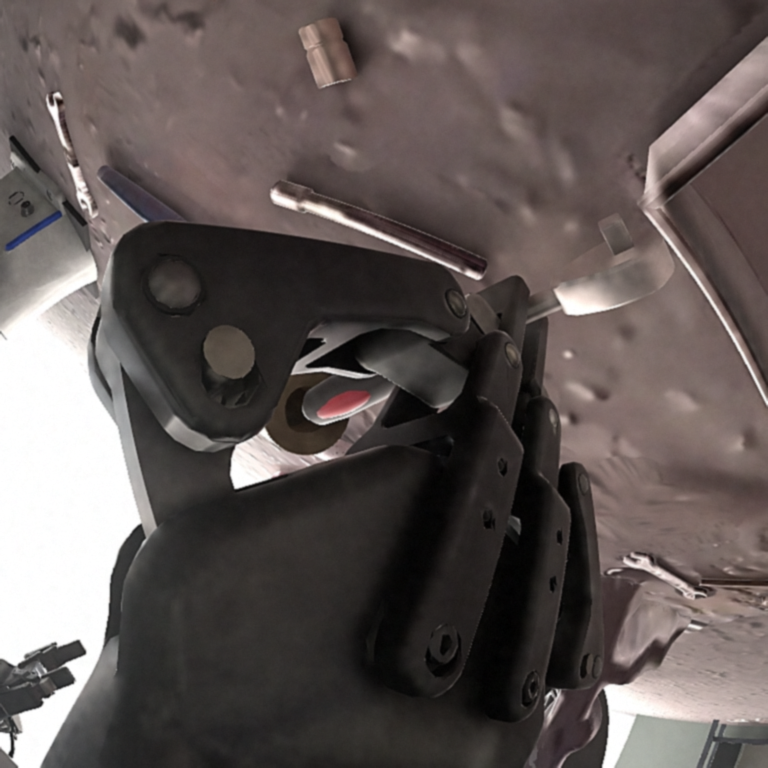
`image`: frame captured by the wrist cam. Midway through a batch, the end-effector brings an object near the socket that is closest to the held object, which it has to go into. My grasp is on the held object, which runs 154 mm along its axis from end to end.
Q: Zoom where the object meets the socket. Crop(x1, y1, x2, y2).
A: crop(250, 360, 420, 530)
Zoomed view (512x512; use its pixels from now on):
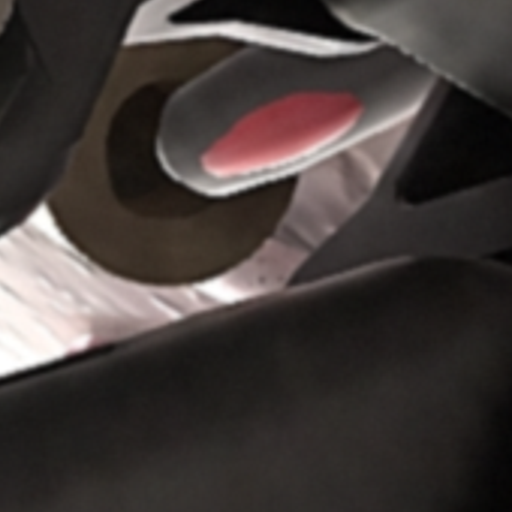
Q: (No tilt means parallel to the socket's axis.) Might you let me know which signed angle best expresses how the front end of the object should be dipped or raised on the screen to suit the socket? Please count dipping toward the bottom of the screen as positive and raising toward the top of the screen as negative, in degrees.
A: -20°
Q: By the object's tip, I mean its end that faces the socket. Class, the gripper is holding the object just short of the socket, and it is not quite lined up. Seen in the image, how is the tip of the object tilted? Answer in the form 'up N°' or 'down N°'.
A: down 20°
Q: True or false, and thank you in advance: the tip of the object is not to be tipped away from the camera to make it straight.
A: False
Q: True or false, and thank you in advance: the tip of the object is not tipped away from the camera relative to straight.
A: True
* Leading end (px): (182, 150)
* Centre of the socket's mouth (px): (173, 149)
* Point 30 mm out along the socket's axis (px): (233, 159)
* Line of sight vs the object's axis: 37 degrees
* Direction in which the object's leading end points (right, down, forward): [-0.68, 0.30, 0.66]
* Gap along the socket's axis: 5 mm
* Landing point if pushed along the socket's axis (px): (173, 149)
